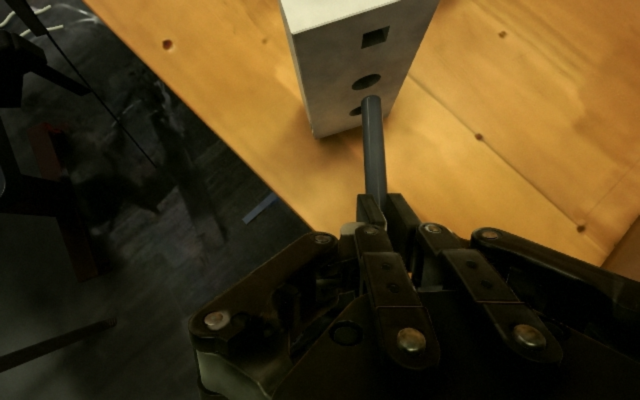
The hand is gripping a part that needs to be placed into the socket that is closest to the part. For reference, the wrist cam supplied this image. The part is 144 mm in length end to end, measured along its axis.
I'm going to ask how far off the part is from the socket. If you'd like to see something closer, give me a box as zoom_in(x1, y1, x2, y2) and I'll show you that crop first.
zoom_in(330, 60, 460, 190)
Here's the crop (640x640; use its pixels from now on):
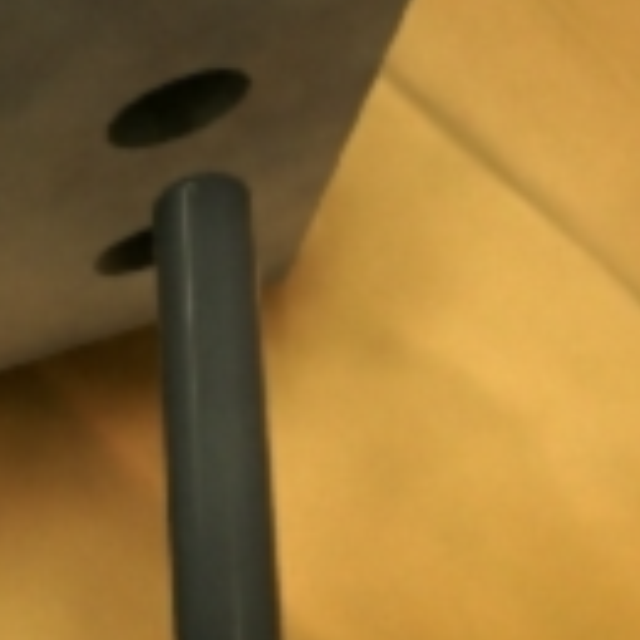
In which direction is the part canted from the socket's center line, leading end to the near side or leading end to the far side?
Far side
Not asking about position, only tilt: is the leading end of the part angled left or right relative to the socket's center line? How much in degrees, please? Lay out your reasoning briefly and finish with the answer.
Leading end at (202, 191)
30 mm back along its center line: (218, 440)
If it were straight, that would be at (287, 440)
The difference has a component of 63.6 px left
At about 9.39 px/mm, that's 63.6 / 9.39 = 6.8 mm
Its back end leans asin(6.8 / 30) = 13° that way, so its leading end points right
Answer: 13° right
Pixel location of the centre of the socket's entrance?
(177, 110)
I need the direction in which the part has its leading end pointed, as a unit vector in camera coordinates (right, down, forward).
[-0.02, -0.97, 0.25]
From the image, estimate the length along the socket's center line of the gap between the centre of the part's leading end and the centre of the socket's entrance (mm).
11.3
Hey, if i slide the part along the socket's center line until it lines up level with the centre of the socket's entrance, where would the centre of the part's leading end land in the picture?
(171, 99)
